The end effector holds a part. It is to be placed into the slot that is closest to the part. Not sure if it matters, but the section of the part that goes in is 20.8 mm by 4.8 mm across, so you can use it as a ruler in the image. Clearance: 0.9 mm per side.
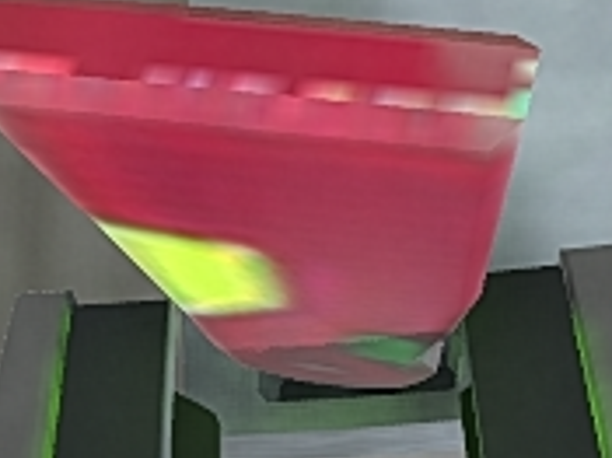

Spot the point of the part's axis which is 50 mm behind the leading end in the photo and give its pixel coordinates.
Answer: (281, 221)

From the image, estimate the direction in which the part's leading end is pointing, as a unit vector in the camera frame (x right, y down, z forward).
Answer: [-0.02, 0.39, 0.92]

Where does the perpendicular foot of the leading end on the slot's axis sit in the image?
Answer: (358, 360)

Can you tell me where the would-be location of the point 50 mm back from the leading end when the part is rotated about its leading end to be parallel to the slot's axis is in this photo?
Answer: (281, 176)

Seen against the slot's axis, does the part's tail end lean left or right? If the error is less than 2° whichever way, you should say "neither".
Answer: neither

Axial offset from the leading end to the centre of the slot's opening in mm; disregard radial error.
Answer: Hard to tell from nearly end-on: roughly 0 to 10 mm. A side view would help.

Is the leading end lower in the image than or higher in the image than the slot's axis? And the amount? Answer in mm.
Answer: lower, 0.5 mm

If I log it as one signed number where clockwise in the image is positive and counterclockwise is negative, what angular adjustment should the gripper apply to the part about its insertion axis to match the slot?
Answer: -10.0°

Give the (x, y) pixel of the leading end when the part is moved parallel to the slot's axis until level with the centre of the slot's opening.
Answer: (340, 371)

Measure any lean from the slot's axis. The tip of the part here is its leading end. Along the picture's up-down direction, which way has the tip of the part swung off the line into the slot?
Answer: Upward

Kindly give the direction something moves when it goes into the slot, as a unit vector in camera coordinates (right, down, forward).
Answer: [-0.02, 0.44, 0.90]

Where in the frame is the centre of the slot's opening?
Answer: (360, 367)

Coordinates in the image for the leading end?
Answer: (338, 364)

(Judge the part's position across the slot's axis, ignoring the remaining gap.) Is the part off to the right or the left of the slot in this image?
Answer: The left

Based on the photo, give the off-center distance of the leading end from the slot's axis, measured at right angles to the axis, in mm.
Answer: 2.1 mm
